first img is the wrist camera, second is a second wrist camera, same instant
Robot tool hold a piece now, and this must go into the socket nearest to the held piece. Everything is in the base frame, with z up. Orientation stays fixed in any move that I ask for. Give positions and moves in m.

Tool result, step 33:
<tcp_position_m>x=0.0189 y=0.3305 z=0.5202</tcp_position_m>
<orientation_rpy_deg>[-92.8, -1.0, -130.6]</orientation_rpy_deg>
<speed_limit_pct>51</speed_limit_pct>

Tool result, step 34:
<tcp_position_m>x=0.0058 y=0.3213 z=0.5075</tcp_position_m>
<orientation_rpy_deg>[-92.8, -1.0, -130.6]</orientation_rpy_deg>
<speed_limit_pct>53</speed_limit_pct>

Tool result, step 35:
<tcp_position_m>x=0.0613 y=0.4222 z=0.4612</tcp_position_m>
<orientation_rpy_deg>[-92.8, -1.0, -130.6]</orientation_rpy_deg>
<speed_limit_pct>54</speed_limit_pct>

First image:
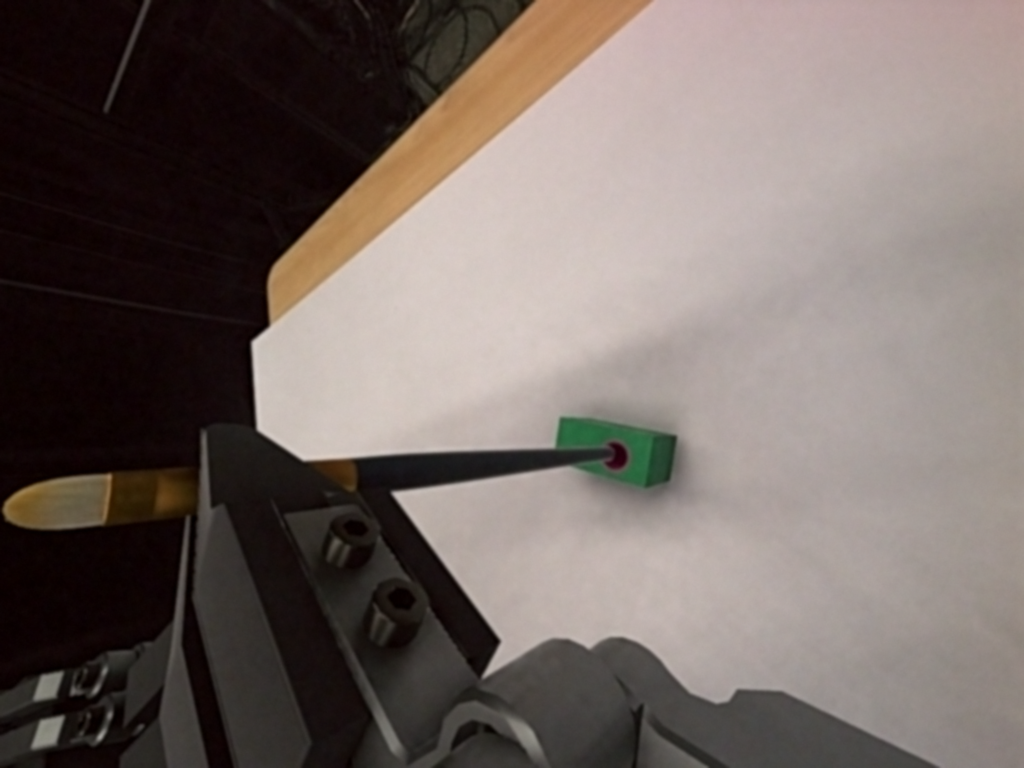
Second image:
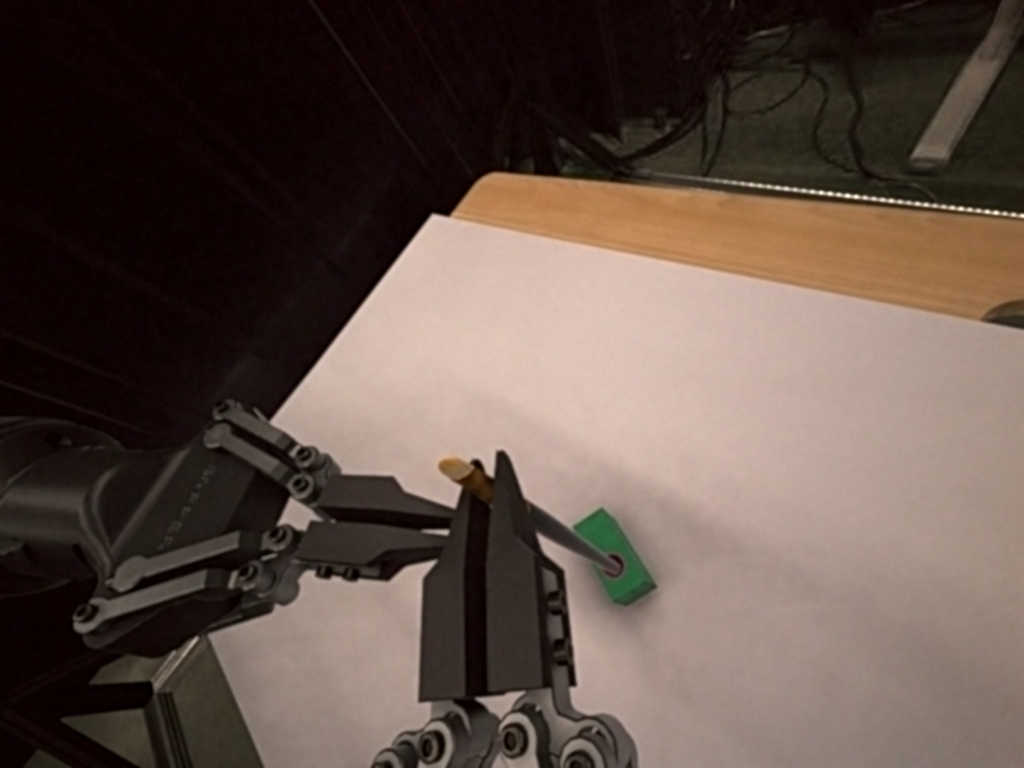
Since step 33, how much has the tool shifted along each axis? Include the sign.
x=0.0424 y=0.0917 z=-0.0590
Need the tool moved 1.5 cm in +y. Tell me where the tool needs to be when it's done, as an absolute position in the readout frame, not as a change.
x=0.0613 y=0.4372 z=0.4612
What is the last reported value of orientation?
[-92.8, -1.0, -130.6]
